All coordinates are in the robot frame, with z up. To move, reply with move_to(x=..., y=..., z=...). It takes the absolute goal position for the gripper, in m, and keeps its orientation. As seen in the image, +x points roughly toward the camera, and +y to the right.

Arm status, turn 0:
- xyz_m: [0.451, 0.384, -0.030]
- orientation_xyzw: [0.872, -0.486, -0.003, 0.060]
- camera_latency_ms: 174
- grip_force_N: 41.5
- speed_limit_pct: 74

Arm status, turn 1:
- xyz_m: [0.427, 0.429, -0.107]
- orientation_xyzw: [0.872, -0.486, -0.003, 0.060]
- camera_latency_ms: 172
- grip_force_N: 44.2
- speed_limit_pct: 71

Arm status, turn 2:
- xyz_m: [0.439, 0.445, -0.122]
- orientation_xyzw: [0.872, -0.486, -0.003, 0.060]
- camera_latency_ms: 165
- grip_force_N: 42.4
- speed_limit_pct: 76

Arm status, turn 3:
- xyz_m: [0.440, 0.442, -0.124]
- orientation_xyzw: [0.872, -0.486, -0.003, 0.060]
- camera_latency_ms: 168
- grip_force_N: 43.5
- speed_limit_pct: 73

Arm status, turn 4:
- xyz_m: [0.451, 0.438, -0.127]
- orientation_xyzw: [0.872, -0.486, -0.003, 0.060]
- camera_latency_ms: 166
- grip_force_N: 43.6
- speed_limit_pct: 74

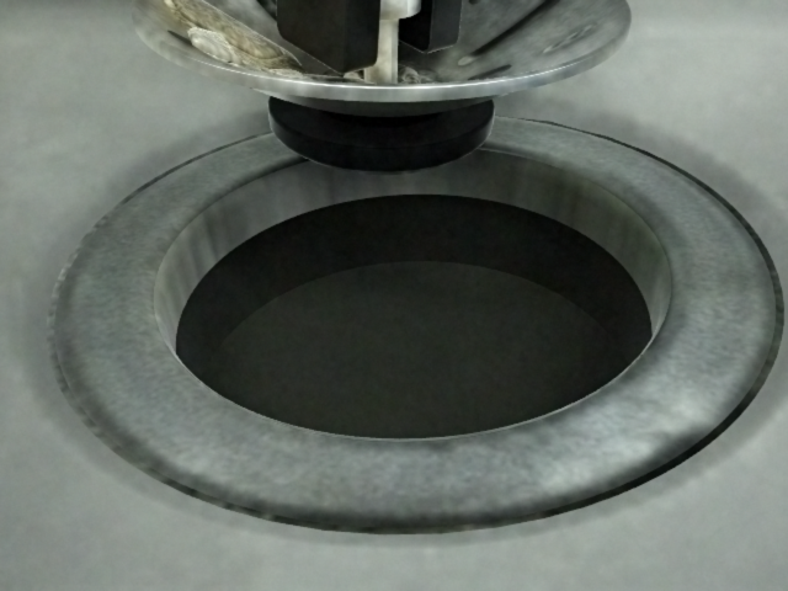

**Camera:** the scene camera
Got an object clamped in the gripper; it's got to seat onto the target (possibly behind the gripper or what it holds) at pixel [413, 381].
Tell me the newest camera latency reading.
166 ms

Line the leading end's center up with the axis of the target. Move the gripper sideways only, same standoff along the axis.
move_to(x=0.478, y=0.439, z=-0.127)

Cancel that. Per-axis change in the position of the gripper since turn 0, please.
[0.000, 0.054, -0.097]

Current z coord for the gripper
-0.127 m
